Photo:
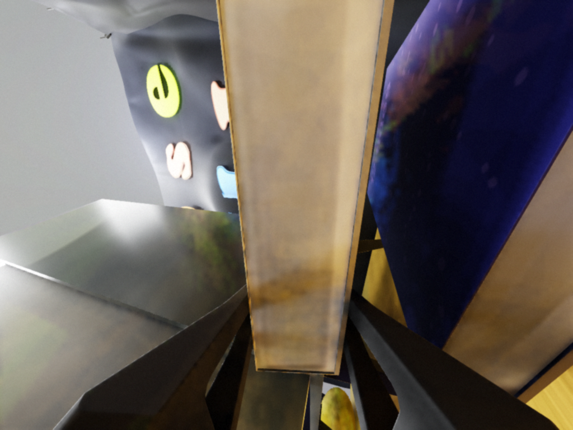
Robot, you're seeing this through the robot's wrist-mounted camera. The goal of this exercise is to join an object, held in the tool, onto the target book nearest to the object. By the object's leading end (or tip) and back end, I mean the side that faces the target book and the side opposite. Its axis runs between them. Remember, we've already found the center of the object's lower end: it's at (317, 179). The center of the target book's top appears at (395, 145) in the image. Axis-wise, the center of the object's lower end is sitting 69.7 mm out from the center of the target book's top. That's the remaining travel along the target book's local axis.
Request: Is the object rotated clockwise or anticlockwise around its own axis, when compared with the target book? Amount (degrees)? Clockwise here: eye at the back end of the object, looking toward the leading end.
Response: Anticlockwise, 5.7°
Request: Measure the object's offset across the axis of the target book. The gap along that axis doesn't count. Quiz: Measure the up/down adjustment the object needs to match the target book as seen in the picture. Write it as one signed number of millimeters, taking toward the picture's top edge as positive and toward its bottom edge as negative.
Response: +32.6 mm
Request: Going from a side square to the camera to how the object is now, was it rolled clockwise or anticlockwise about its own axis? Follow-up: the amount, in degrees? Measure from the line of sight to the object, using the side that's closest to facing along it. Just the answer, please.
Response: Clockwise, 8.4°
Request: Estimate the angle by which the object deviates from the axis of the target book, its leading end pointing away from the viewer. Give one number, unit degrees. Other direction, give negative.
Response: 15.1
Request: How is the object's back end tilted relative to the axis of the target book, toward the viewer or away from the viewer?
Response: Toward
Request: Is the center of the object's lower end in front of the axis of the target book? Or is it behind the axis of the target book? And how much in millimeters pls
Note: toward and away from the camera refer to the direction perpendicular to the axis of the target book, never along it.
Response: Unclear from this view: somewhere between 12.0 mm in front and 2.0 mm behind. A closer look or another angle would help.
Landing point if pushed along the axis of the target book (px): (389, 181)
